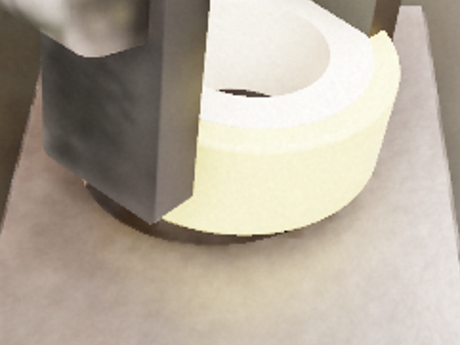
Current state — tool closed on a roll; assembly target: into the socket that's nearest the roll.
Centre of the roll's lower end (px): (236, 135)
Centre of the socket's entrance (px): (224, 134)
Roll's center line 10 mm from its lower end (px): (244, 84)
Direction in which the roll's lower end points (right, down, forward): [-0.13, 0.71, 0.69]
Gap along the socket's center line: 3.3 mm
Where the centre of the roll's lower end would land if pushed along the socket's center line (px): (236, 149)
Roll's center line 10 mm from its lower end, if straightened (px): (235, 86)

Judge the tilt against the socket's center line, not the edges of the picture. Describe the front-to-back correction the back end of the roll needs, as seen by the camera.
Leaning toward the camera

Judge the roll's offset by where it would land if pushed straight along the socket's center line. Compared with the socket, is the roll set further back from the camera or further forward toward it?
Further forward

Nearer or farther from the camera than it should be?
nearer
